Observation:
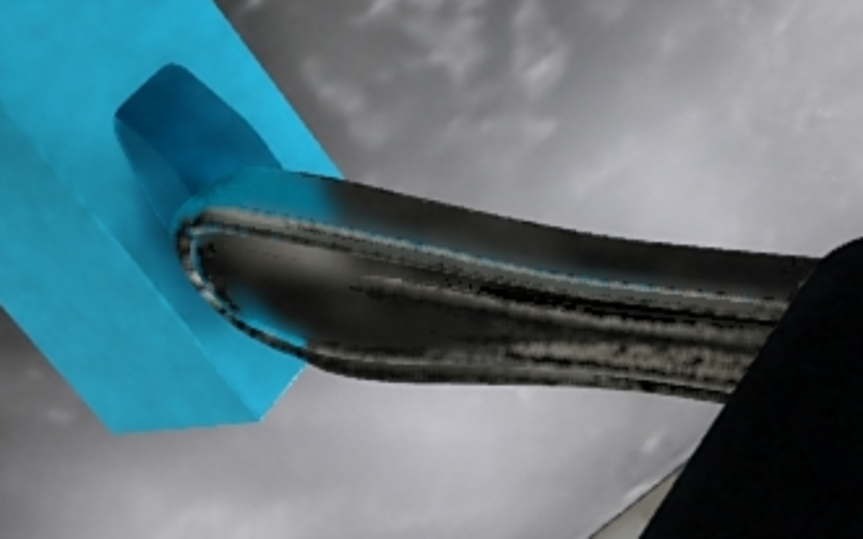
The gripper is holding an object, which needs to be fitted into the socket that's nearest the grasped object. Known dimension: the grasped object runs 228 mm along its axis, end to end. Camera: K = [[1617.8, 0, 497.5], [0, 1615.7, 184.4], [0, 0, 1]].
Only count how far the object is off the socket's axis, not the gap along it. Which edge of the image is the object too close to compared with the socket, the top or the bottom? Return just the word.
bottom
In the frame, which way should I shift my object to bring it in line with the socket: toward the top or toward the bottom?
top
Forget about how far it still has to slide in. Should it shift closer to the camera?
No
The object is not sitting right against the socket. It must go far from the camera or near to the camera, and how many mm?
Far from the camera, by 4.6 mm.
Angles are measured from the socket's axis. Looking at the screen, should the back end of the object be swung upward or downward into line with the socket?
upward
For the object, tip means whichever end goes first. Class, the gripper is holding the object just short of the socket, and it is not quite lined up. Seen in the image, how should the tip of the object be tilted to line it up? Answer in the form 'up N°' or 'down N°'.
down 8°
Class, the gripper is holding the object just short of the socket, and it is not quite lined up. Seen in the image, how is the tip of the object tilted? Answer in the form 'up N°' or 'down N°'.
up 8°
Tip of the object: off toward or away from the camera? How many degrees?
Away, 10°
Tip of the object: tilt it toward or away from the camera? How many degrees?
Toward, 10°
